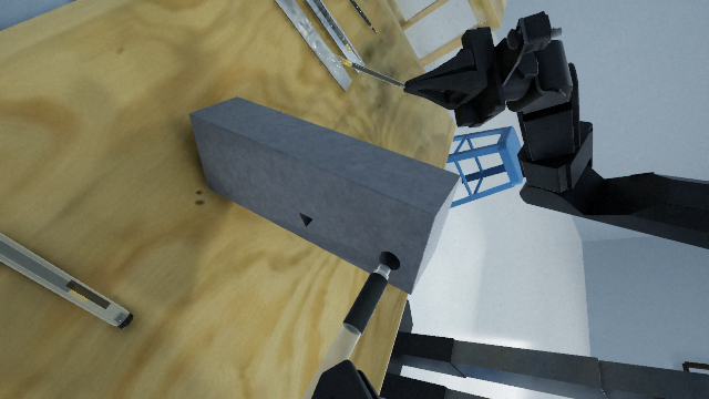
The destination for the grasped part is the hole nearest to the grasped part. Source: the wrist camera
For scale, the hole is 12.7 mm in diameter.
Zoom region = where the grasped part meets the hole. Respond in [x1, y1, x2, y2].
[340, 220, 460, 340]
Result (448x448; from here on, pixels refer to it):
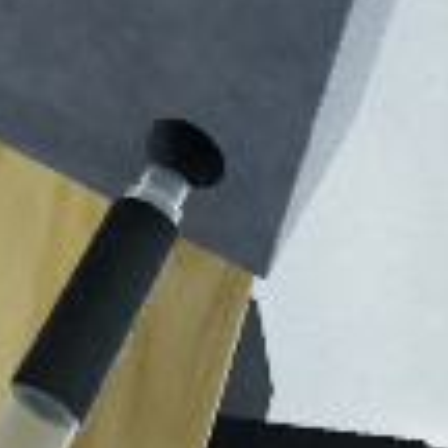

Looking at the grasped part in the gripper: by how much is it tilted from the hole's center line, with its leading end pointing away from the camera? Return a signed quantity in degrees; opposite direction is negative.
-9.9

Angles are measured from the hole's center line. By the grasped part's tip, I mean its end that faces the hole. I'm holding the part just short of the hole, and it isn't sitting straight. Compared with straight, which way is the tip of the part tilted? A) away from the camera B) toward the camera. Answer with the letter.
B

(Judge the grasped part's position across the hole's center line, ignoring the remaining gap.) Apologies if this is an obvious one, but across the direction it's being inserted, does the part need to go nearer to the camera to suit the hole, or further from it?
nearer

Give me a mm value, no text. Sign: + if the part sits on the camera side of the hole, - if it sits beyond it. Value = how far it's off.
-5.6

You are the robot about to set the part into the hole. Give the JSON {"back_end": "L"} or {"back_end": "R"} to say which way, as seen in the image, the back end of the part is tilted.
{"back_end": "R"}

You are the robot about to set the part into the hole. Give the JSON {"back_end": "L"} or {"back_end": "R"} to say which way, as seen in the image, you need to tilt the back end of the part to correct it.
{"back_end": "L"}

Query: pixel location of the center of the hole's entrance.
(184, 153)

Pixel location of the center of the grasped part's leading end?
(167, 180)

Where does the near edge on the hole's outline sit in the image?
(201, 129)

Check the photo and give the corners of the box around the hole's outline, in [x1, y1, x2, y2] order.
[144, 117, 225, 188]

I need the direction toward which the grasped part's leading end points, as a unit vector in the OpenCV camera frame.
[0.48, -0.66, 0.59]

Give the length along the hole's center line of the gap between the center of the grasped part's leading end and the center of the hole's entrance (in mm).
1.3

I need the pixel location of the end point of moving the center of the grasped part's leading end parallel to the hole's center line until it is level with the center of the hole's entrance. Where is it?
(171, 174)

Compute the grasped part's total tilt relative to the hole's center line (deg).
11.3
